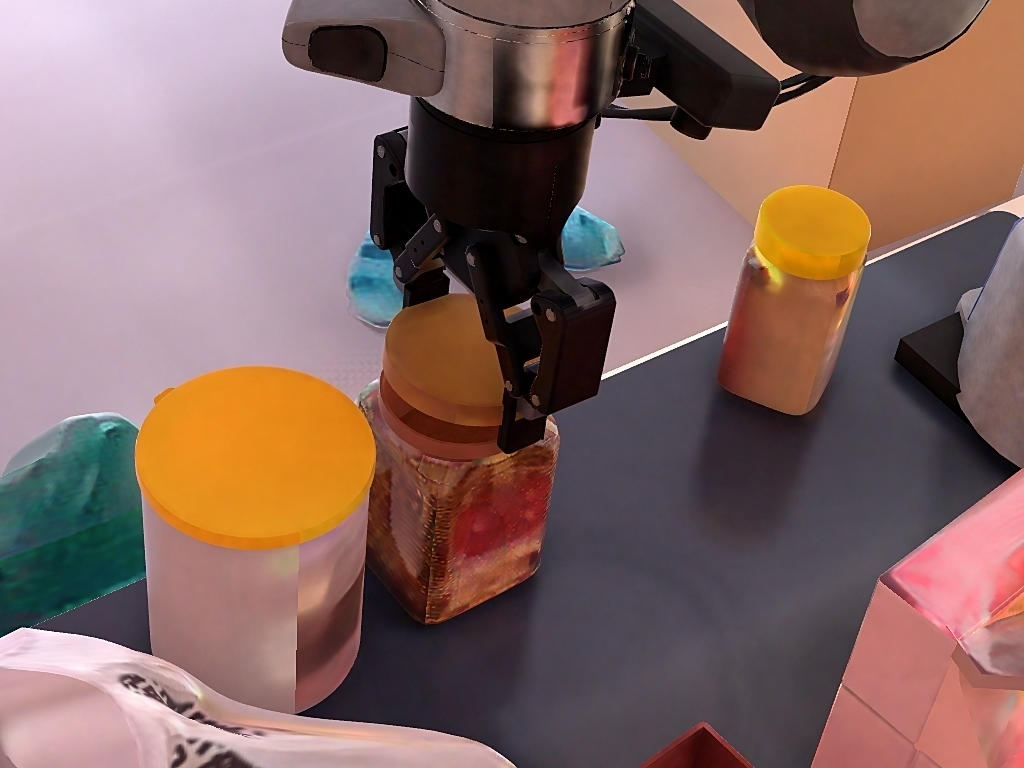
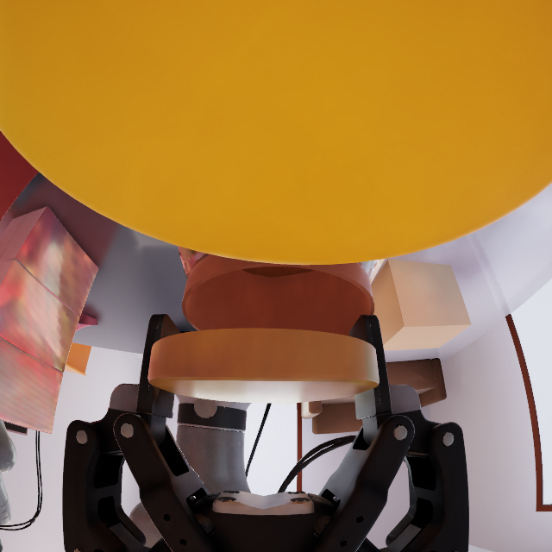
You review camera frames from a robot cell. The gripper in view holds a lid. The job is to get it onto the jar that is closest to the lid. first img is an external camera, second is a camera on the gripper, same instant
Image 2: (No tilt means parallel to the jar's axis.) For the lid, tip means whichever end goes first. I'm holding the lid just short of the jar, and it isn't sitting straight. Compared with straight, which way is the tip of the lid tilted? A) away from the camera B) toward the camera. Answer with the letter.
B
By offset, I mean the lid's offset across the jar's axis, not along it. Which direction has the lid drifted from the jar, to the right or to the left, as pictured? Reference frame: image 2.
It has drifted to the left.
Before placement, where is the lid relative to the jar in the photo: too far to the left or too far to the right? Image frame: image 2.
It's too far to the left.
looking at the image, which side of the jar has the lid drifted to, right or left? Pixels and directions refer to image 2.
left
